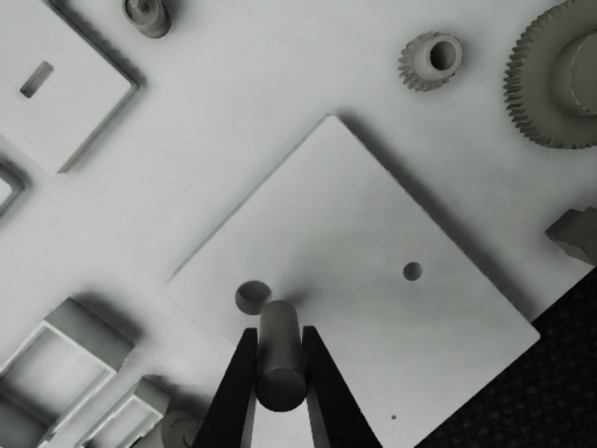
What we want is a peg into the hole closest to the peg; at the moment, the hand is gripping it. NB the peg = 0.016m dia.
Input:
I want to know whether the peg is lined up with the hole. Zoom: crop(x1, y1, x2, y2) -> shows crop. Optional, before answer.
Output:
crop(200, 230, 380, 410)
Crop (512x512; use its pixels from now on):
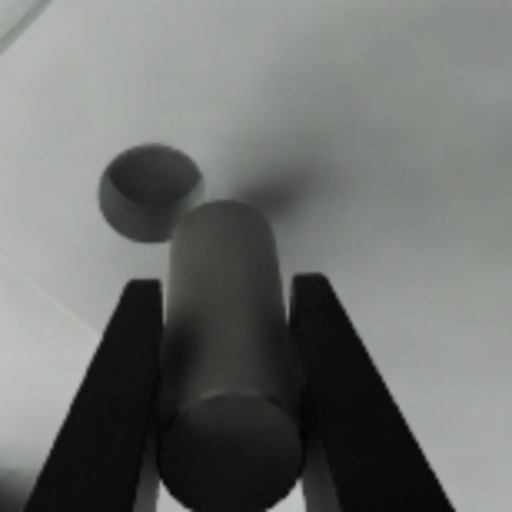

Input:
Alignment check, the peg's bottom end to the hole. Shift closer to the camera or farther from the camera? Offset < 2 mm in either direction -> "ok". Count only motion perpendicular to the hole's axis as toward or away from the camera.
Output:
closer

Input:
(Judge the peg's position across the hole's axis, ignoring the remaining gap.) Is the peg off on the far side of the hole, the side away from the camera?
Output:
Yes

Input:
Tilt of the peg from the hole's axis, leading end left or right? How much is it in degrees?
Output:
right, 0.6°

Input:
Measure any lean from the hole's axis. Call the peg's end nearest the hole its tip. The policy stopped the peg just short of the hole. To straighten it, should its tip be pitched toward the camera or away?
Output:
Its tip should be pitched toward the camera.

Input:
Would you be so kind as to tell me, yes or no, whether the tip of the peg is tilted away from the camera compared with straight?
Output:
Yes

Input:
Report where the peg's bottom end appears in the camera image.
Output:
(222, 248)

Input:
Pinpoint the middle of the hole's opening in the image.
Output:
(152, 194)

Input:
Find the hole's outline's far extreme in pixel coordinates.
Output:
(152, 243)

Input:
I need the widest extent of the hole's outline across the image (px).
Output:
107 px

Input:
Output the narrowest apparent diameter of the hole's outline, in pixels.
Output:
98 px

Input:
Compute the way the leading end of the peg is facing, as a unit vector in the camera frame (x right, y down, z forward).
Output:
[-0.07, -0.21, 0.98]

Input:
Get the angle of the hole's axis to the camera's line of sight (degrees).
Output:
25.0°

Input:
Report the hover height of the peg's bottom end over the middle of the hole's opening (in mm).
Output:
9 mm

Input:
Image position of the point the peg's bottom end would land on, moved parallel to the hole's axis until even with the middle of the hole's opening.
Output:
(221, 221)

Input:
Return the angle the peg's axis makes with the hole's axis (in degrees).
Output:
1.9°
